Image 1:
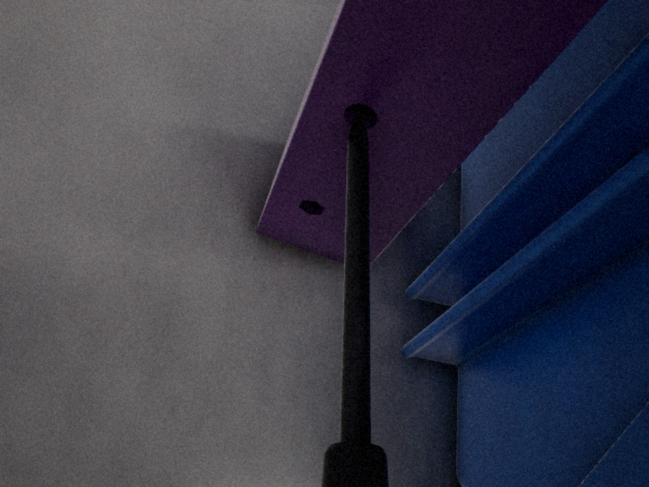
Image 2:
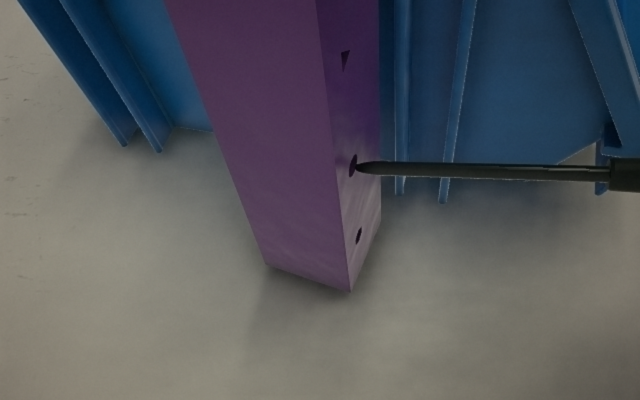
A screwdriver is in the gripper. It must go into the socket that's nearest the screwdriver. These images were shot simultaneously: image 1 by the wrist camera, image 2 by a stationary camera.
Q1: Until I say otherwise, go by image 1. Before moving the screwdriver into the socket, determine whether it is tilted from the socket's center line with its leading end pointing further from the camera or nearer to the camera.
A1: further

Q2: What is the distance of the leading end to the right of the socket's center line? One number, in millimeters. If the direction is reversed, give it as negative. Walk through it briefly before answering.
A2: Leading end at (358, 120), socket at (360, 117)
Gap along the axis ≈ 0.7 mm
Pushed straight in, it lands at (359, 117)
Its miss has a component of 1.4 px to the left
Scale that way ≈ 4.98 px/mm
Offset = 1.4 / 4.98 = 0.3 mm
So: -0.3

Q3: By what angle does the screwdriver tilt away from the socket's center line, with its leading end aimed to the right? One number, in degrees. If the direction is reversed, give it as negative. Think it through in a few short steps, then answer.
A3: Leading end at (358, 120)
50 mm back along its center line: (356, 349)
If it were straight, that would be at (294, 354)
The difference has a component of 56.3 px to the right
At about 6.61 px/mm, that's 56.3 / 6.61 = 8.5 mm
Its rear end leans asin(8.5 / 50) = 10° that way, so its leading end points to the left
So: -10

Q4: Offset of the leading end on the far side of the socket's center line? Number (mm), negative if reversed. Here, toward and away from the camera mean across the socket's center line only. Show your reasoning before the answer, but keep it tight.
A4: Image 1: leading end at (358, 120), socket at (360, 117)
Image 2: leading end at (355, 167), socket at (353, 165)
Let g be the gap along the axis, d the offset away from image 1's camera, and s the offset to the right in image 1
s ≈ -0.3 mm
In image 1 it looks 0.7 mm out along the axis: 0.73 g + 0.68 d = 0.7
In image 2 it looks 0.7 mm out along the axis: 0.96 g + 0.24 d + 0.13 s = 0.7
Solving: g = 0.7 mm, d = 0.3 mm
So: 0.3
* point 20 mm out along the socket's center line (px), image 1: (339, 196)
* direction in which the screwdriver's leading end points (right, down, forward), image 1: [0.04, -0.80, 0.59]
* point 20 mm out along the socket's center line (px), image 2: (420, 182)
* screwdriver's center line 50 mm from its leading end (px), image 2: (543, 172)
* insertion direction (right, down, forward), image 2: [-0.91, -0.26, 0.31]
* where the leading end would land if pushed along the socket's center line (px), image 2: (352, 167)

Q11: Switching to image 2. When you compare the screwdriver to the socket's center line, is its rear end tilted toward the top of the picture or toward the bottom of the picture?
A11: up
